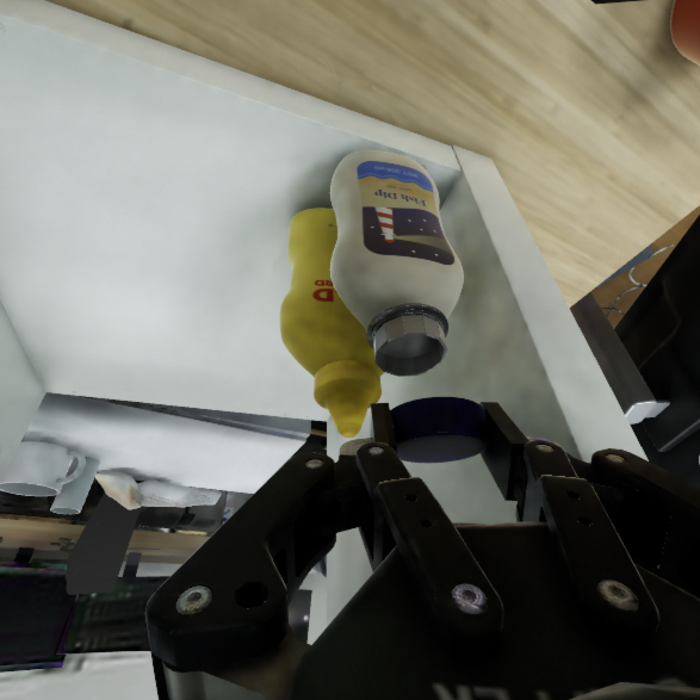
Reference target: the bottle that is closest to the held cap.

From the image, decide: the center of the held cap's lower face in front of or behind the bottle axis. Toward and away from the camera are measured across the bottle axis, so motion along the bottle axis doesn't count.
in front
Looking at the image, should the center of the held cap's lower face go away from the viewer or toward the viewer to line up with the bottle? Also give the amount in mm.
away, 3 mm
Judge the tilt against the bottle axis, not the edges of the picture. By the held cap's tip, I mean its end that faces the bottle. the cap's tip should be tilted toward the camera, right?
no
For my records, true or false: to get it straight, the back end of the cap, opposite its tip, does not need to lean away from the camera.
True
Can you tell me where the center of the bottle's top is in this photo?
(411, 356)
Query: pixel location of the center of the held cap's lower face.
(434, 416)
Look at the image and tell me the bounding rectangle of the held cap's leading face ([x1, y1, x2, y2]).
[385, 396, 483, 432]
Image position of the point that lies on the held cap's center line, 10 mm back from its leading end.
(436, 440)
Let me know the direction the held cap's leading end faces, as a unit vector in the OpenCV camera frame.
[-0.02, -0.86, 0.51]
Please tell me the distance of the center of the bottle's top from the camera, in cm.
18.9 cm
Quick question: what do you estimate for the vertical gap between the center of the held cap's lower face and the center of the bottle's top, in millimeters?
34 mm
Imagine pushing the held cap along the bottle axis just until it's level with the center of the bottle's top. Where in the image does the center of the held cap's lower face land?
(421, 350)
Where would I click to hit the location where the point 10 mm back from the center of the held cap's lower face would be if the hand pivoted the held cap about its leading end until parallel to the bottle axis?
(438, 438)
